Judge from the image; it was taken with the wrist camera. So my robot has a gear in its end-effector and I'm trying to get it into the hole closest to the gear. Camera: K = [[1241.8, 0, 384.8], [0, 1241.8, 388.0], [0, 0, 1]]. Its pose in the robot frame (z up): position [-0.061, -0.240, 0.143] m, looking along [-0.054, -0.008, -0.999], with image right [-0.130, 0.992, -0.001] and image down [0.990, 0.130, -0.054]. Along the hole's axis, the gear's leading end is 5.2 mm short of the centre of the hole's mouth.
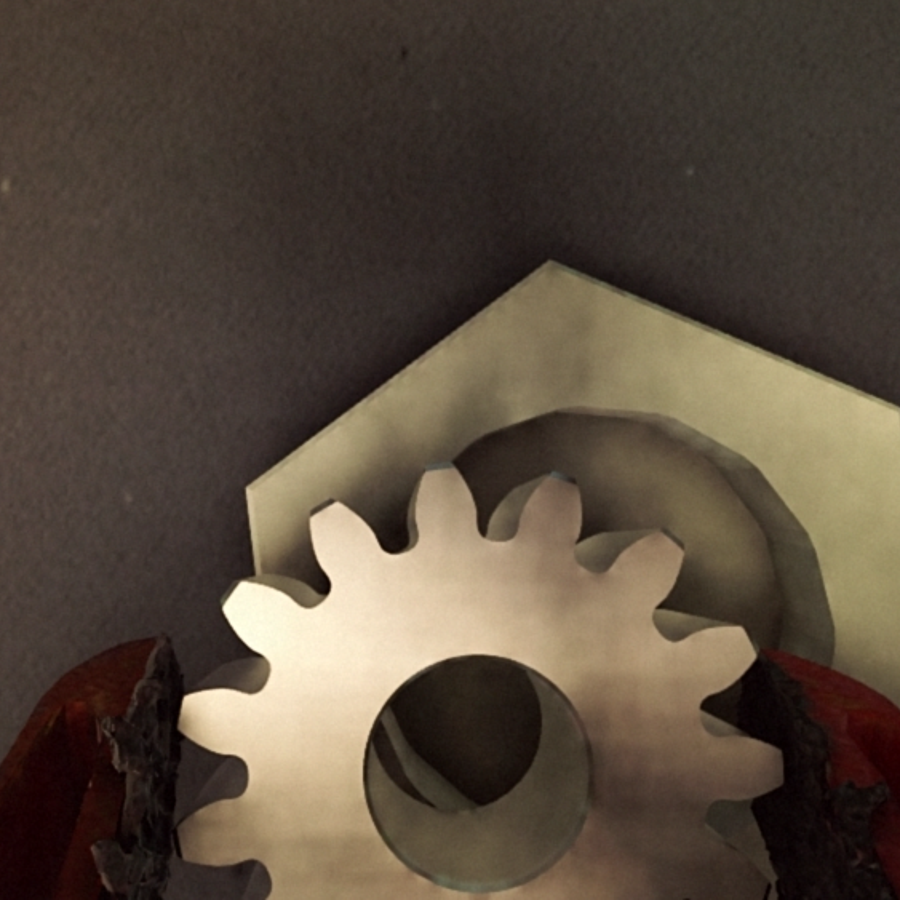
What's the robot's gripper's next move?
Swing the gear's back end 4° down in the image, pivoting on its leading end. Shift the gear 14 mm right and 6 mm up in the image. Then slide it straight in.
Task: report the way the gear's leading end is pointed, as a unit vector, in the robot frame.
[0.07, 0.00, -1.00]
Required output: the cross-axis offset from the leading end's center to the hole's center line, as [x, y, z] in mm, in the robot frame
[-8.1, 12.8, 0.0]
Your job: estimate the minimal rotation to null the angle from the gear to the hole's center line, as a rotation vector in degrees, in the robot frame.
[0, 4, 0]
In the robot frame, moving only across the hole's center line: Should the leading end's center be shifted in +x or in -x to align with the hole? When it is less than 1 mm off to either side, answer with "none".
-x
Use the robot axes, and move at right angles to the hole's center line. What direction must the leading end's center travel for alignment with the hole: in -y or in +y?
+y
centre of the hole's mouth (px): x=600, y=640
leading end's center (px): x=455, y=721
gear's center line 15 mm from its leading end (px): x=467, y=748
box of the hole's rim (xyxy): [368, 406, 834, 876]
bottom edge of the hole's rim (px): x=602, y=879
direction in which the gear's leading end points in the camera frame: [-0.01, 0.13, 0.99]
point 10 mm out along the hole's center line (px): x=620, y=657
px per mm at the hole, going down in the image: 10.9
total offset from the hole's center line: 15 mm
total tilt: 4°
